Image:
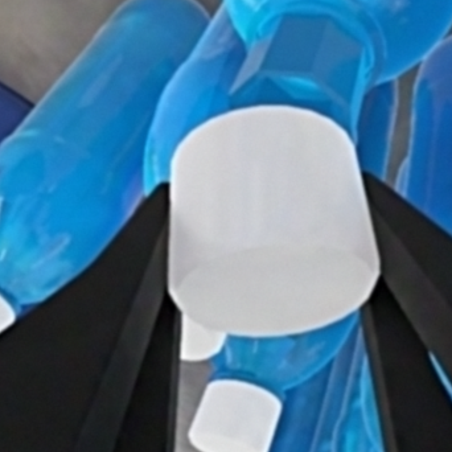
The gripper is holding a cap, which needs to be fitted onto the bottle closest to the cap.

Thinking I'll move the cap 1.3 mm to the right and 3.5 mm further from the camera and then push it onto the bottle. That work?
No. Tilt the cap's rear end 20° to the left, pivoting on its leading end. Then make that move, and push it straight on.
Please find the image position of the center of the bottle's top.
(289, 121)
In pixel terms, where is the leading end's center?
(263, 170)
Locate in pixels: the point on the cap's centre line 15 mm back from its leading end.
(271, 245)
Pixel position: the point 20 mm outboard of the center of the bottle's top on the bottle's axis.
(262, 195)
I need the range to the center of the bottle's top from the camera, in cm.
12.6 cm
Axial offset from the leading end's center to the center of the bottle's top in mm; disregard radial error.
17.7 mm
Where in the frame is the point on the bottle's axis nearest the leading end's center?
(266, 186)
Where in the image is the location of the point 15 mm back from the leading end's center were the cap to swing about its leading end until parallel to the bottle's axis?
(238, 236)
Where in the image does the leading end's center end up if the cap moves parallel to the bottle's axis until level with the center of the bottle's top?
(287, 106)
